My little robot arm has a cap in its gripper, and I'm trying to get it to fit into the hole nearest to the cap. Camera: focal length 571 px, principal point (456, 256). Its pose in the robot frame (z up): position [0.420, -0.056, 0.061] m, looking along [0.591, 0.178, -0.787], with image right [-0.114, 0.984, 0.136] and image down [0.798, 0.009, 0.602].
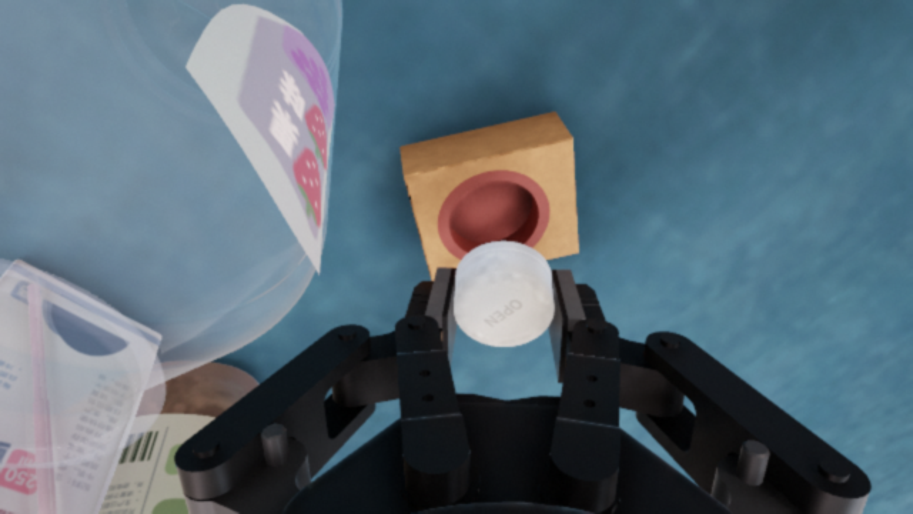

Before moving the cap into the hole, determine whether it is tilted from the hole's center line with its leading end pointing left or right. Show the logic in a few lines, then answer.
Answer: Leading end at (503, 279)
10 mm back along its center line: (503, 299)
If it were straight, that would be at (509, 299)
The difference has a component of 5.5 px left
At about 3.03 px/mm, that's 5.5 / 3.03 = 1.8 mm
Its tail end leans asin(1.8 / 10) = 10° that way, so its leading end points right
Answer: Right
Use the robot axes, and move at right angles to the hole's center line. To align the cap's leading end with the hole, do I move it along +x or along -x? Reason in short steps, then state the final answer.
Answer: Move right ≈ 3.5 mm, along [-0.40, 0.92, 0.00]
Move farther from the camera ≈ -5.4 mm, along [0.92, 0.40, 0.00]
x: 3.5 × -0.4 + -5.4 × 0.92 = -6.4 mm
Answer: -x
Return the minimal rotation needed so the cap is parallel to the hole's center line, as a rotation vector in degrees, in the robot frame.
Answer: [-11, -1, 0]
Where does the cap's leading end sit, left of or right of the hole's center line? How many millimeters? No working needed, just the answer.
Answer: 3.5 mm left
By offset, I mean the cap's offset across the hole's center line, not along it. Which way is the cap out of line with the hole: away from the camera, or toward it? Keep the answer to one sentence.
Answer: It is out of line away from the camera.
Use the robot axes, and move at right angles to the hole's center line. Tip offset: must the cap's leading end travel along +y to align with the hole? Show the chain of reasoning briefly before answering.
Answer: Move right ≈ 3.5 mm, along [-0.40, 0.92, 0.00]
Move farther from the camera ≈ -5.4 mm, along [0.92, 0.40, 0.00]
y: 3.5 × 0.92 + -5.4 × 0.4 = 1.1 mm
Answer: Yes
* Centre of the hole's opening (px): (494, 220)
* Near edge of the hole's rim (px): (482, 183)
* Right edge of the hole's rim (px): (537, 206)
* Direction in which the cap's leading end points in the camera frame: [0.06, -0.60, 0.80]
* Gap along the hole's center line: 27.2 mm
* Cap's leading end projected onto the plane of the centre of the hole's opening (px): (488, 234)
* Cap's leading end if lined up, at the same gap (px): (509, 265)
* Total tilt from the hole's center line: 11°
